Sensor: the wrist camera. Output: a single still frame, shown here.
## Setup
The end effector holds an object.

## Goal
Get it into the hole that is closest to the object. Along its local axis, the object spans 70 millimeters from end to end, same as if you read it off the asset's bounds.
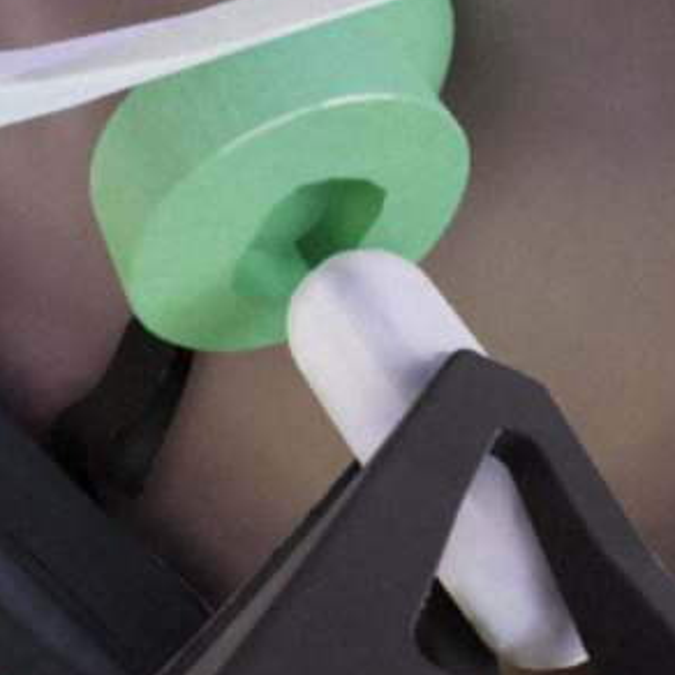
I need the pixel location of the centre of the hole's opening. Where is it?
(309, 240)
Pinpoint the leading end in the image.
(327, 271)
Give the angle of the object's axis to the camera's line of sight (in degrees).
64 deg
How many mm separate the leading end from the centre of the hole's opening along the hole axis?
8.1 mm
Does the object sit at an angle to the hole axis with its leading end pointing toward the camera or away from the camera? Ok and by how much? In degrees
toward, 4 deg
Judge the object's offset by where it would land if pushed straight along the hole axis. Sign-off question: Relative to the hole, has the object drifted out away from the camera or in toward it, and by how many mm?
In toward the camera, 2.4 mm
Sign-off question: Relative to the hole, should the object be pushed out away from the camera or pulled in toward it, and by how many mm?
Out away from the camera, 2.4 mm
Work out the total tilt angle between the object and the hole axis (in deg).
5 deg
